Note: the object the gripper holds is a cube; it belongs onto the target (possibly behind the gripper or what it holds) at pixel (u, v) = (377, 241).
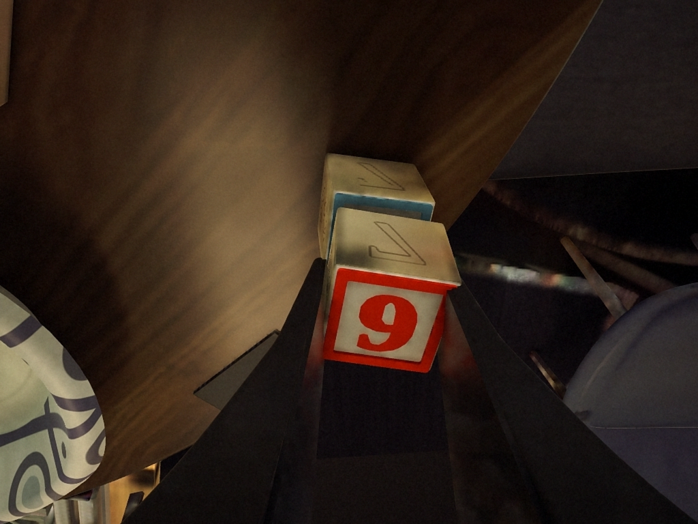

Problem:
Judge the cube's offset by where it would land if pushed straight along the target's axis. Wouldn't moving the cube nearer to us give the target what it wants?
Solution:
Yes
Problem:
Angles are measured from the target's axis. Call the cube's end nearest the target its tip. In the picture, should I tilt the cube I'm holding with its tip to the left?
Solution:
Yes
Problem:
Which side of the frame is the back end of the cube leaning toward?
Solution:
Left
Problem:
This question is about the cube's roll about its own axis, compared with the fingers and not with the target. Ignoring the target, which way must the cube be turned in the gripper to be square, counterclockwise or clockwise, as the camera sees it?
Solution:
It must be turned counterclockwise in the gripper.
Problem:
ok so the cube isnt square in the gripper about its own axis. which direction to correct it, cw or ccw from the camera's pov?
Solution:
ccw
